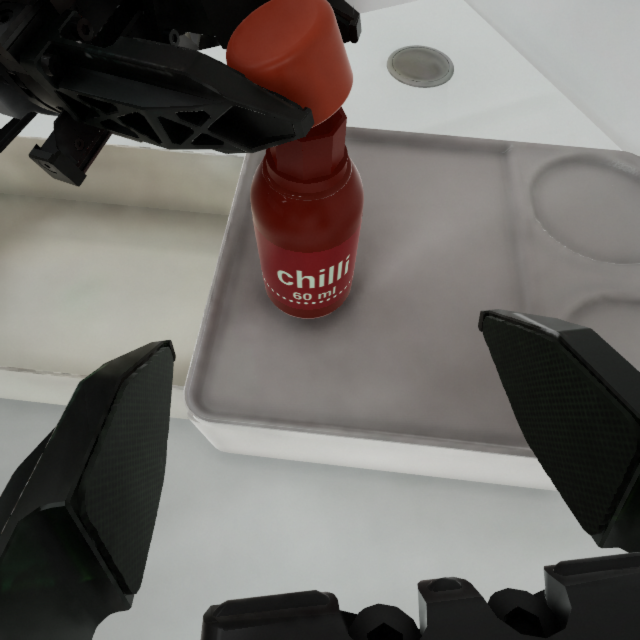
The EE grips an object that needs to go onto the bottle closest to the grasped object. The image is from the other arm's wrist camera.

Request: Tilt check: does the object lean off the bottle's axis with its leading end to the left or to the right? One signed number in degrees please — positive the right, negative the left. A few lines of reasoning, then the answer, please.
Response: Leading end at (303,94)
20 mm back along its center line: (274,28)
If it were straight, that would be at (302,22)
The difference has a component of 28.2 px to the left
At about 3.95 px/mm, that's 28.2 / 3.95 = 7.1 mm
Its top leans asin(7.1 / 20) = 21° that way, so its leading end points to the right
Answer: 21
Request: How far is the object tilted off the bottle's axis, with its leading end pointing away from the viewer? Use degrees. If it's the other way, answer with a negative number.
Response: 1
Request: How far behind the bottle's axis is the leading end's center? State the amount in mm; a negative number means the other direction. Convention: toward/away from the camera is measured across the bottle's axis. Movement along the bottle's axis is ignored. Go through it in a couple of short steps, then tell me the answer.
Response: Leading end at (303,94), bottle at (307,114)
Gap along the axis ≈ 7.7 mm
Pushed straight on, it lands at (304,117)
Its miss has a component of 3.3 px toward the viewer
Scale that way ≈ 2.16 px/mm
Offset = 3.3 / 2.16 = 1.5 mm
Answer: -1.5
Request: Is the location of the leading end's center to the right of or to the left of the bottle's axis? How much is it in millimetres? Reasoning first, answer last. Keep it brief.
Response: Leading end at (303,94), bottle at (307,114)
Gap along the axis ≈ 7.7 mm
Pushed straight on, it lands at (304,117)
Its miss has a component of 3.0 px to the left
Scale that way ≈ 3.23 px/mm
Offset = 3.0 / 3.23 = 0.9 mm
Answer: left, 0.9 mm
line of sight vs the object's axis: 56 degrees
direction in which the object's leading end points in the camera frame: [0.34, 0.41, 0.85]
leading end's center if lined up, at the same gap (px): (306,91)
